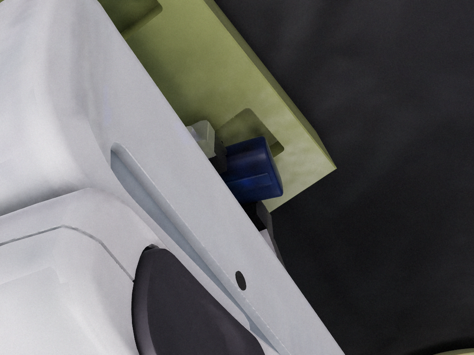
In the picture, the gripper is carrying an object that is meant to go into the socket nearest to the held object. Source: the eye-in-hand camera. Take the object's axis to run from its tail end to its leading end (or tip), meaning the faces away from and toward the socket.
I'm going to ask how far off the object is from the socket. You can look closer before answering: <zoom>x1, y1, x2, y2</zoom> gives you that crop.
<zoom>90, 20, 320, 250</zoom>
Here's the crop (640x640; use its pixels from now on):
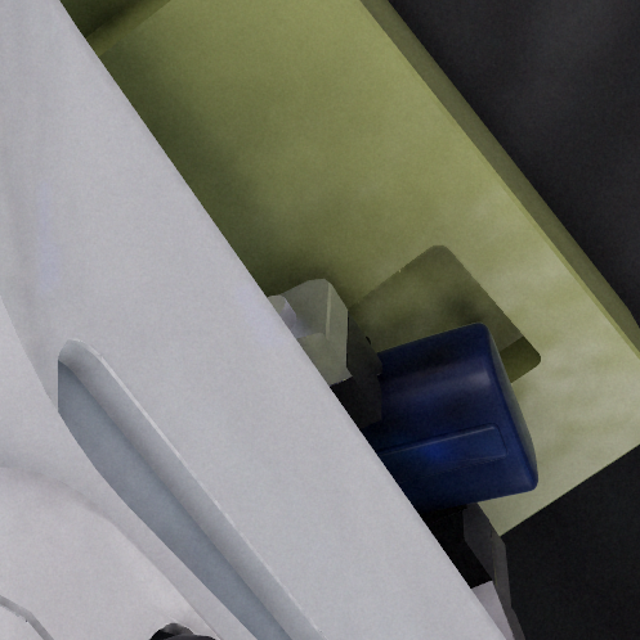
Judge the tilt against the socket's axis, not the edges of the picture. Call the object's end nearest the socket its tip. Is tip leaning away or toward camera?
away
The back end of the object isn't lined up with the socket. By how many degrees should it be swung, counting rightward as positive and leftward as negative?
+13°
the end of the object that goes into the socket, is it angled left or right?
right
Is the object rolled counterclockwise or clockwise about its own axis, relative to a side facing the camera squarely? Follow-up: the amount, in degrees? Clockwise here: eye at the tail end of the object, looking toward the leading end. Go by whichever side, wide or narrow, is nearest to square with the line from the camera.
Counterclockwise, 24°
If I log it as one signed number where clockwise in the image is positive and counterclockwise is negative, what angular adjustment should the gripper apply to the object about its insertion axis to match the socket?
-16°
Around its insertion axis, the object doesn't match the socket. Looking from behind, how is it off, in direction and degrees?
Clockwise by 16°
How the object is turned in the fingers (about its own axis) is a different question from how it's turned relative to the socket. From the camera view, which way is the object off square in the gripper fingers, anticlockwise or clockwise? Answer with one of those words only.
clockwise
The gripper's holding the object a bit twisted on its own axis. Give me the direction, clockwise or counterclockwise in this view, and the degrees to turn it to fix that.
Counterclockwise, 9°
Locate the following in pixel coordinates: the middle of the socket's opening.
[381, 382]
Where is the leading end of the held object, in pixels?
[389, 410]
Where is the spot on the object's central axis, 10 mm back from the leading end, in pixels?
[385, 451]
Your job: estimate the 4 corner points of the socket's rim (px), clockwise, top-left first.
[213, 404], [440, 239], [544, 360], [329, 508]
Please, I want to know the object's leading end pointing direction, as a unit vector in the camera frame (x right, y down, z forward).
[0.03, -0.60, 0.80]
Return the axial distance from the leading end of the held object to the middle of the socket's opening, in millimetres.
6.9 mm
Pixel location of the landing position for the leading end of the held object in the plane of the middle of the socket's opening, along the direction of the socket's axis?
[380, 383]
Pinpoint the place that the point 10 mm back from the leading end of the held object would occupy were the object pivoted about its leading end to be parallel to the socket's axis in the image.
[402, 452]
